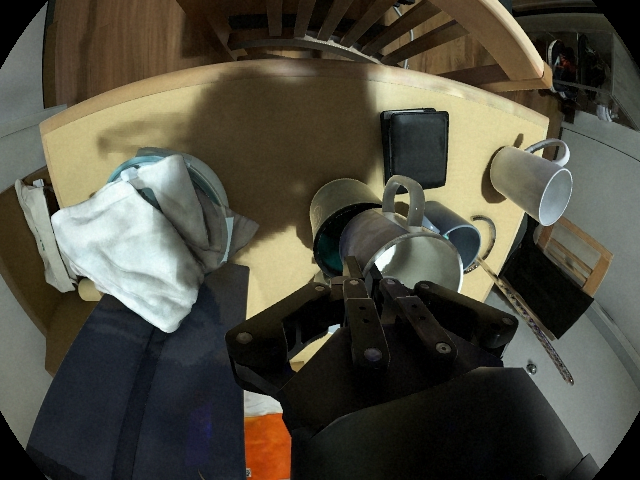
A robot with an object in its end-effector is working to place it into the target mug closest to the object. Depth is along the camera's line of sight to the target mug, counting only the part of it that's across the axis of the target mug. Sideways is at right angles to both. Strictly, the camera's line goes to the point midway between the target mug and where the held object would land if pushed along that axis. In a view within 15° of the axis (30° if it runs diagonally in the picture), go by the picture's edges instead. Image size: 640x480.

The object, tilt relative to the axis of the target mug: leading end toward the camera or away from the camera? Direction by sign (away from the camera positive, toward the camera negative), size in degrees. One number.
15
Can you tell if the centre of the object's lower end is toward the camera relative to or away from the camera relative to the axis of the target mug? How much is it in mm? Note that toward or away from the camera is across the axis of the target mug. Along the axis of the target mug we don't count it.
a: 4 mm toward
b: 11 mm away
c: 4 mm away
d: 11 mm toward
d
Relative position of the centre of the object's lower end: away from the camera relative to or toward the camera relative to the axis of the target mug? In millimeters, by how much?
11 mm toward
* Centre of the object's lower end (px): [376, 245]
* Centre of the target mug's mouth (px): [361, 247]
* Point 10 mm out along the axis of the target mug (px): [363, 252]
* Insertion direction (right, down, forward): [-0.12, -0.53, 0.84]
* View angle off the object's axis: 25°
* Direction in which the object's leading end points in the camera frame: [-0.07, -0.29, 0.96]
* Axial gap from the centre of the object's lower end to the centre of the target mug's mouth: 22 mm
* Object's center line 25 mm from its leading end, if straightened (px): [384, 261]
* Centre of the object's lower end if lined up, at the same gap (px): [366, 259]
